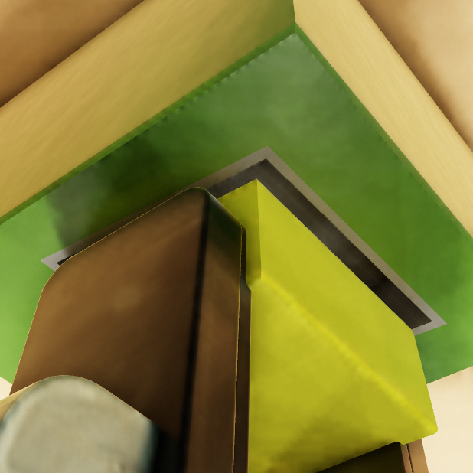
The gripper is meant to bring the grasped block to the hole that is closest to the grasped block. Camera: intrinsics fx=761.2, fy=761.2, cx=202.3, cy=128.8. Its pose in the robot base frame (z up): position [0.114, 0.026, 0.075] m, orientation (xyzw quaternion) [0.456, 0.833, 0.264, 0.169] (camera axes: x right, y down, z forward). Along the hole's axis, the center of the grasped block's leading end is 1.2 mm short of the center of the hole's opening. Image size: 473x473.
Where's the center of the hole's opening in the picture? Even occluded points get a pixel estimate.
(247, 292)
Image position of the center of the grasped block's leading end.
(242, 299)
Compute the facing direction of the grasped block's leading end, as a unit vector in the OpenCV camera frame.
[0.03, -0.56, 0.83]
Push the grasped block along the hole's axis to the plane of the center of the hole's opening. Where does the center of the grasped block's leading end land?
(242, 292)
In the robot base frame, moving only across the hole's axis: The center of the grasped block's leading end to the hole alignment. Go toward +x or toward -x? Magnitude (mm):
-x, 0.3 mm
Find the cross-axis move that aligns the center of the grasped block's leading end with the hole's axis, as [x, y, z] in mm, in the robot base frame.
[-0.3, 0.6, 0.0]
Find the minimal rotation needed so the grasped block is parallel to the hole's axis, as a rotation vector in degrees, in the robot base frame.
[-1, 2, 0]
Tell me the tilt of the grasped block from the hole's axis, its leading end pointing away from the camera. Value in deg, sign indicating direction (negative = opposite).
2
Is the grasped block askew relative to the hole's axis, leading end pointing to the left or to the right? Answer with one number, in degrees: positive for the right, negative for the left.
-1
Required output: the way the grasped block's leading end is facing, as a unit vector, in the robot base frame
[0.04, 0.01, -1.00]
